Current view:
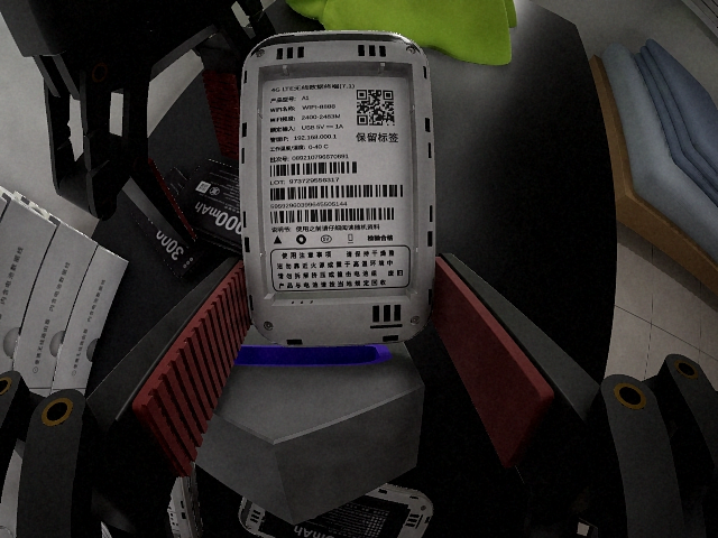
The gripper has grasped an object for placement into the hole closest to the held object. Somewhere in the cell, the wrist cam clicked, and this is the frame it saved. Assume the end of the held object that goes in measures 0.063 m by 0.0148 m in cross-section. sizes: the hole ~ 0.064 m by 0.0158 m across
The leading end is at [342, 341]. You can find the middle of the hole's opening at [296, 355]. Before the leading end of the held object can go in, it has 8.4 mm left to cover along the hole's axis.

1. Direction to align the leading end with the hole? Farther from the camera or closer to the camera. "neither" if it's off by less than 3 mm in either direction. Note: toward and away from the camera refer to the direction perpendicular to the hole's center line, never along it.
Farther
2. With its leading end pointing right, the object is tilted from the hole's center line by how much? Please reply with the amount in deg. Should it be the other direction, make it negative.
+1
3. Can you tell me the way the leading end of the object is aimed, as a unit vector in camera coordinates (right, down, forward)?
[0.02, 0.98, 0.19]
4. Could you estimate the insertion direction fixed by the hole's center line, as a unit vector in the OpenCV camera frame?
[0.02, 0.98, 0.18]
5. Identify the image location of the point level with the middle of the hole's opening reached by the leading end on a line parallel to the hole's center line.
[343, 362]
